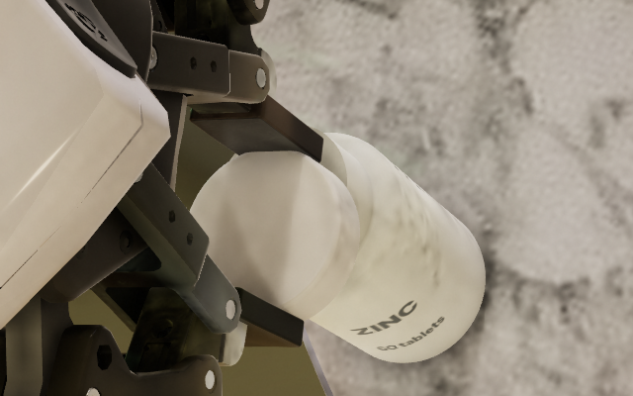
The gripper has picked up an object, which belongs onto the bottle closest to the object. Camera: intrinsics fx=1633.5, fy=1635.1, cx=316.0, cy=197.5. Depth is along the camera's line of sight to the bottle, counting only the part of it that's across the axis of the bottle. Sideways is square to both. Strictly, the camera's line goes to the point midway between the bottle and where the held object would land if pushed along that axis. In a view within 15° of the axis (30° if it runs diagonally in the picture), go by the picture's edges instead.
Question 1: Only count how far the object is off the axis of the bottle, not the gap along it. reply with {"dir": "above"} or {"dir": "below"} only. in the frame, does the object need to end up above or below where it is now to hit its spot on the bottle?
{"dir": "above"}
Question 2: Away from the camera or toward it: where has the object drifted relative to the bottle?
Toward it
